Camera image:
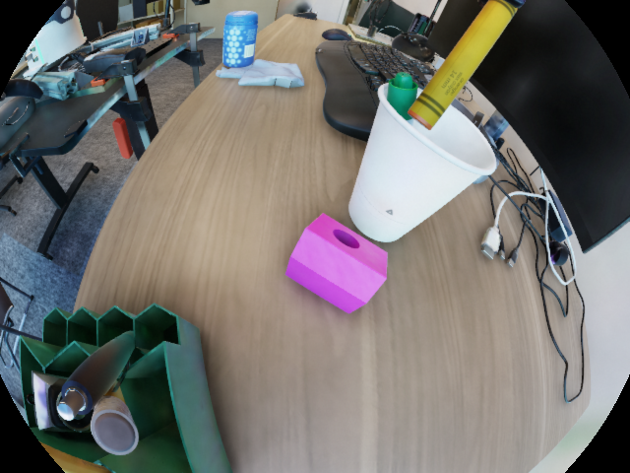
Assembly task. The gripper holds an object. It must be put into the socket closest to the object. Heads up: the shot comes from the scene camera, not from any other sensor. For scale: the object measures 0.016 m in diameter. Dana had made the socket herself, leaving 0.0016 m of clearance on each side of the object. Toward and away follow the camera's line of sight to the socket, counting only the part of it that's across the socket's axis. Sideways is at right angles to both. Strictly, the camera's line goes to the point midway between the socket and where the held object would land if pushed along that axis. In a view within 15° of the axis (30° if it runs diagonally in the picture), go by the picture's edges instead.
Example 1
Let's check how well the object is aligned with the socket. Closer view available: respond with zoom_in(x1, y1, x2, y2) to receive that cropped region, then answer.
zoom_in(250, 0, 570, 320)
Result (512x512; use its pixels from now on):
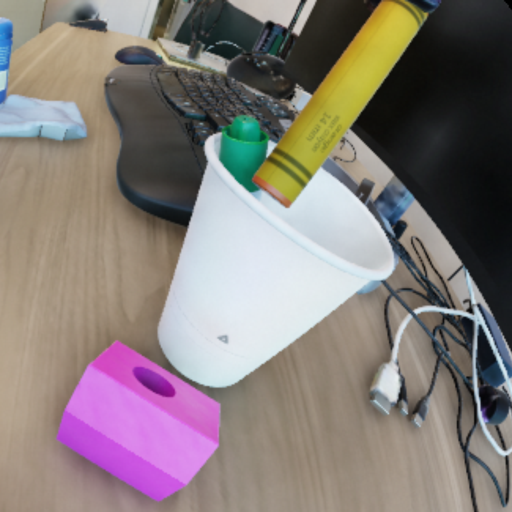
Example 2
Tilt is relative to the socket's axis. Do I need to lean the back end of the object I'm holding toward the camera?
No.
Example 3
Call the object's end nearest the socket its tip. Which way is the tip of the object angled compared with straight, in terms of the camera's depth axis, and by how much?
Away from the camera, 8.7°
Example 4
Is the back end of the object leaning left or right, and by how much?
Right, 6.8°
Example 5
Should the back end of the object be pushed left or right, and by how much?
Left, 6.8°
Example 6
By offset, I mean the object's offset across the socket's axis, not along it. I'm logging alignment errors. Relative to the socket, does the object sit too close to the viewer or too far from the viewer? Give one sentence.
It sits too close to the viewer.
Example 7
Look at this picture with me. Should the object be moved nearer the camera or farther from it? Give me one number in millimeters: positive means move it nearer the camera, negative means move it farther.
-3 mm
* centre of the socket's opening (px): (154, 381)
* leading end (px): (269, 194)
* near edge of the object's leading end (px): (269, 193)
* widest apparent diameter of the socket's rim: 50 px
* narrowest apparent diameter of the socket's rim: 18 px
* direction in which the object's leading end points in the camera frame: [-0.49, 0.67, 0.56]
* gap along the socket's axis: 81 mm
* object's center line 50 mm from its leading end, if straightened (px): (328, 86)
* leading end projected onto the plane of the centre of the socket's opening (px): (155, 385)
